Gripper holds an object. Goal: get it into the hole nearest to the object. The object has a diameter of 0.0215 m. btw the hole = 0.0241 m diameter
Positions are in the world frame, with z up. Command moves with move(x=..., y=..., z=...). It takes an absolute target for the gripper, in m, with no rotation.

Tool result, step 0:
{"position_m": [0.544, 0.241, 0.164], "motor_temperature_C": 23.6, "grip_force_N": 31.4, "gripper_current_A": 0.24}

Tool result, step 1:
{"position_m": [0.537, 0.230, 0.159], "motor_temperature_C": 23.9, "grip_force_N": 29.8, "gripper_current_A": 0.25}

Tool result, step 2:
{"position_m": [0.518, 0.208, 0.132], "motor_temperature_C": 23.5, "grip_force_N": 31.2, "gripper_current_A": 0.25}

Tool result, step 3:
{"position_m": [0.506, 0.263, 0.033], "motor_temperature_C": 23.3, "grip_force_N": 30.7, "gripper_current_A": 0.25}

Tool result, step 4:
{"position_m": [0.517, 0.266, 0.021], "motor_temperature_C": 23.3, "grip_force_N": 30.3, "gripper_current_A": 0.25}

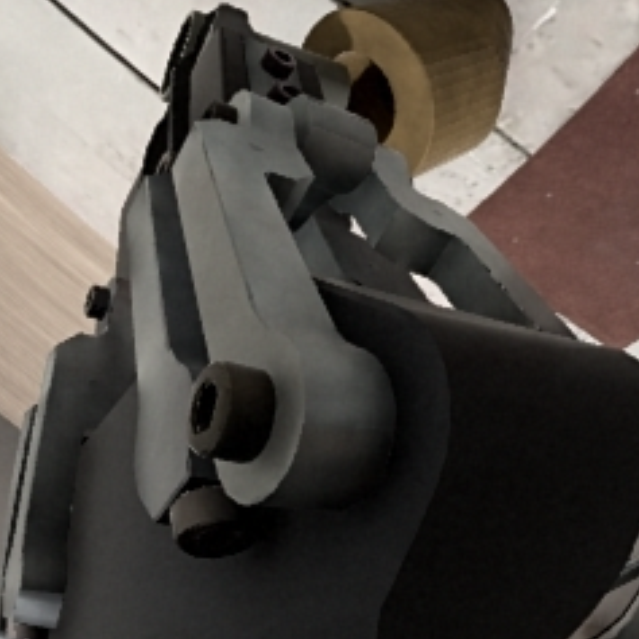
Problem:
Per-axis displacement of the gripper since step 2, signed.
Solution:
[-0.001, 0.058, -0.111]

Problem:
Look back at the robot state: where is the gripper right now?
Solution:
[0.517, 0.266, 0.021]
